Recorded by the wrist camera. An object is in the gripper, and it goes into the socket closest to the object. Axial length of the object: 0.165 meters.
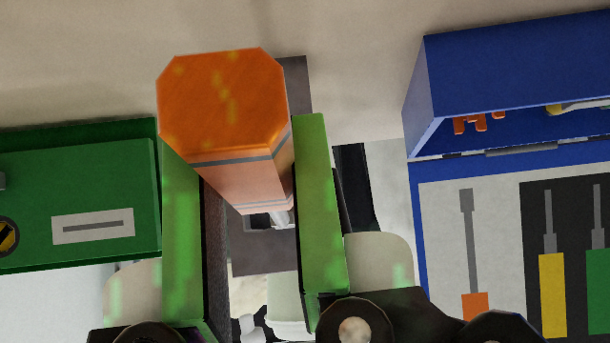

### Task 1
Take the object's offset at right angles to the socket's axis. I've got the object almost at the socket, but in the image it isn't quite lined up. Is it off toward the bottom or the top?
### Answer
bottom
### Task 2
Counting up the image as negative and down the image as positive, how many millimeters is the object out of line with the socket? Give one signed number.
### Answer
+3.0 mm
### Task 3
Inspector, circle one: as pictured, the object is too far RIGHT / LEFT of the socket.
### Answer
Right
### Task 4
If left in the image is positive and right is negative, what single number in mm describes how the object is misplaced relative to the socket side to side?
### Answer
-11.2 mm
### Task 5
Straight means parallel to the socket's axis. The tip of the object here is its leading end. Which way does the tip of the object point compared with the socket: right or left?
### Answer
Right
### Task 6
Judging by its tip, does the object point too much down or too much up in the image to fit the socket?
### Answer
down
